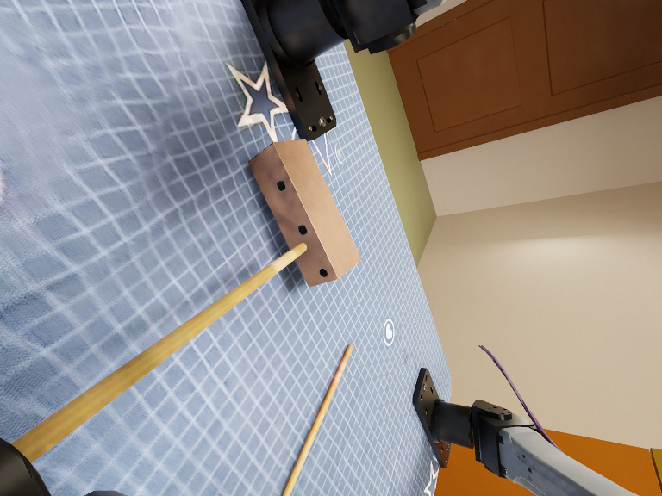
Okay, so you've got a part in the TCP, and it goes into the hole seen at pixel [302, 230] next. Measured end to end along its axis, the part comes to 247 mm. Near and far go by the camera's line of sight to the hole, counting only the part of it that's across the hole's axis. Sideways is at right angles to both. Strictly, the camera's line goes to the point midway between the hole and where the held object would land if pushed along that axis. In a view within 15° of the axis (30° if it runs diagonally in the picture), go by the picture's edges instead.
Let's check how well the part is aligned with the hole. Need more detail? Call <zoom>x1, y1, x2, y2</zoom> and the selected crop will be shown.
<zoom>250, 190, 360, 300</zoom>
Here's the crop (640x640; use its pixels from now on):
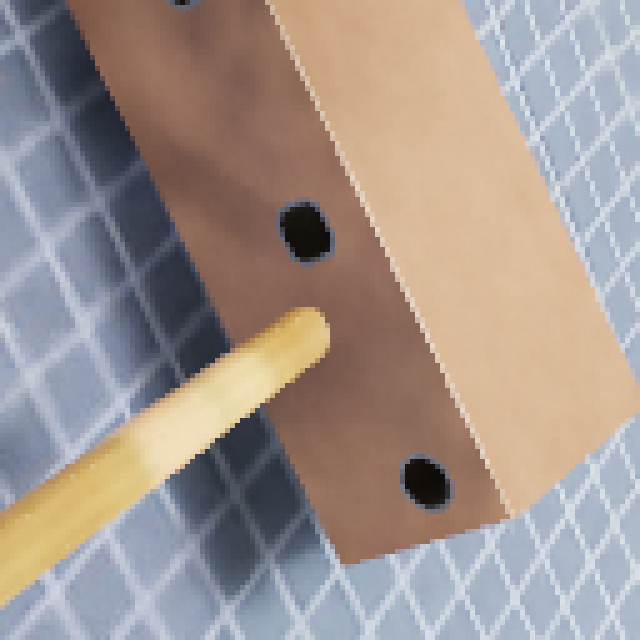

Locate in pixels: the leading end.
[309, 329]

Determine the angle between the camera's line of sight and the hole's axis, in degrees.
41

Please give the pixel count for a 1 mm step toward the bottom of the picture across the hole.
7.1

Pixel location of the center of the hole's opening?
[305, 232]

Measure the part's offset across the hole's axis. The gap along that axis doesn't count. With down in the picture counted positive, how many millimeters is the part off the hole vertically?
11.8 mm

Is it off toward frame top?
No

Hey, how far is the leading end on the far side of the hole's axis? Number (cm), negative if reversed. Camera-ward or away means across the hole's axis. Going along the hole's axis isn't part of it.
-1.07

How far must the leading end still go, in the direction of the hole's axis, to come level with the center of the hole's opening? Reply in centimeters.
2.08 cm

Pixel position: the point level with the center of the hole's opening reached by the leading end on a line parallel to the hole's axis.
[396, 278]

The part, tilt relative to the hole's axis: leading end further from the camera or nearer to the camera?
Further
